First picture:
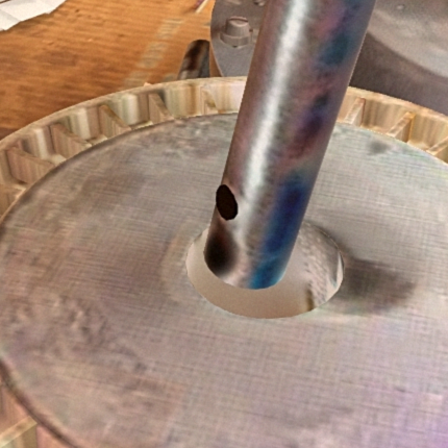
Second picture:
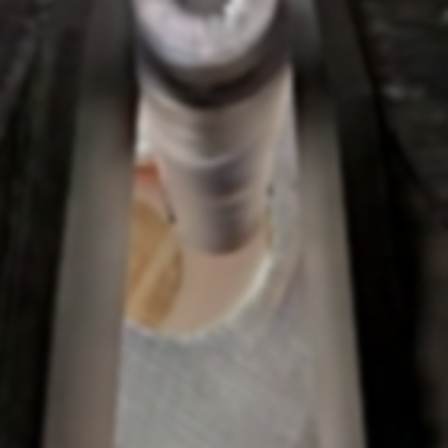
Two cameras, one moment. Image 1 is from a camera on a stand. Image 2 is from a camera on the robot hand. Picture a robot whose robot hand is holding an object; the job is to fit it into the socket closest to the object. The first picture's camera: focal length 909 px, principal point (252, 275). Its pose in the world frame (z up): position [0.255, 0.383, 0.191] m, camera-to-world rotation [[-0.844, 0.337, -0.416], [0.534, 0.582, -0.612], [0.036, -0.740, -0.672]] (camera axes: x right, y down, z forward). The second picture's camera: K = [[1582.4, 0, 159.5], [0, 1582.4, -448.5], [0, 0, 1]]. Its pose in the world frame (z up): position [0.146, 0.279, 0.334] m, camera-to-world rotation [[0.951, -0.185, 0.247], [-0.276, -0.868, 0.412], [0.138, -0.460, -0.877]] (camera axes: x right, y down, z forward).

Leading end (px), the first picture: (244, 261)
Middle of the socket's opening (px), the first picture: (265, 262)
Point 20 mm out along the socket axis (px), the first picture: (271, 167)
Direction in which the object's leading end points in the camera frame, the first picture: [-0.22, 0.72, 0.66]
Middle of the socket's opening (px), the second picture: (180, 230)
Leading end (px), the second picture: (217, 203)
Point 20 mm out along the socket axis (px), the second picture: (202, 217)
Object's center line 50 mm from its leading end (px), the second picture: (213, 137)
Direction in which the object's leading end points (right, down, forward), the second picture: [0.04, 0.51, 0.86]
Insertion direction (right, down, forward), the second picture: [-0.14, 0.46, 0.88]
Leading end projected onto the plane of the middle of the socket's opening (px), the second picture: (212, 206)
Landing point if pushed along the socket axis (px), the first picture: (243, 279)

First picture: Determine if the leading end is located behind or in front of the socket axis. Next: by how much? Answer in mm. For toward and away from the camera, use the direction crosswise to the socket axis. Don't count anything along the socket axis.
In front, 5 mm

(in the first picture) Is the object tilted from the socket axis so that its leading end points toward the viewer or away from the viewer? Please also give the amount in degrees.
0°

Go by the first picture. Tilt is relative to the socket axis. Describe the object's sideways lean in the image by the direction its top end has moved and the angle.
Right, 11°

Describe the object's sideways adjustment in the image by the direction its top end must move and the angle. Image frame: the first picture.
Left, 11°
